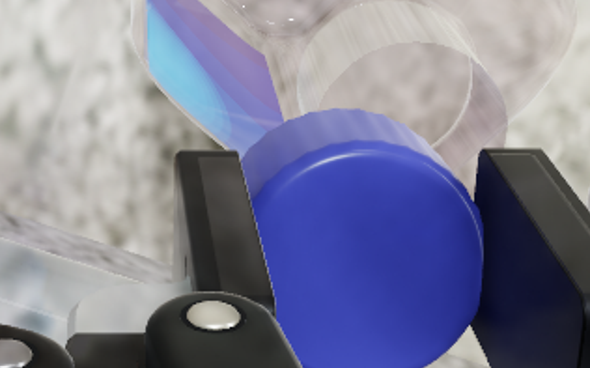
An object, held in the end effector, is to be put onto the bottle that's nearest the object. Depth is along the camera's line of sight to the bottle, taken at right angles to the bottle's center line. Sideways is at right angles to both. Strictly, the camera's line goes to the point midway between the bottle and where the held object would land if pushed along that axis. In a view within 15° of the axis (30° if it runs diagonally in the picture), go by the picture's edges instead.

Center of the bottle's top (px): (409, 134)
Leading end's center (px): (338, 226)
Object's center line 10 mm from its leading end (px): (352, 251)
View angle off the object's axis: 20°
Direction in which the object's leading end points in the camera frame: [0.01, -0.19, 0.98]
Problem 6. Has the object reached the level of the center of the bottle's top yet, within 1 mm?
No
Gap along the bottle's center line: 11.9 mm
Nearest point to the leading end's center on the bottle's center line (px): (426, 167)
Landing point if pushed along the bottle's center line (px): (326, 190)
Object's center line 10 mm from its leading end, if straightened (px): (349, 260)
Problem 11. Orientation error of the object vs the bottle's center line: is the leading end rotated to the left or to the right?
Left
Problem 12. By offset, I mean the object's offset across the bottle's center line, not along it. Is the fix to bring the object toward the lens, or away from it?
Toward the lens, 3.1 mm.
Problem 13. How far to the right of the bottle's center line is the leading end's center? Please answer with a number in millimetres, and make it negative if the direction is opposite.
-13.0
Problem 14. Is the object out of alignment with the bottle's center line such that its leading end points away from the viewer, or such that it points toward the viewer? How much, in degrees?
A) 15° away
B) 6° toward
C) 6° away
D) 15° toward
C
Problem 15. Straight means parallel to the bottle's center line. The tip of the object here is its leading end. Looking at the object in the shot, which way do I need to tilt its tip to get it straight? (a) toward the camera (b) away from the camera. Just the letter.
a
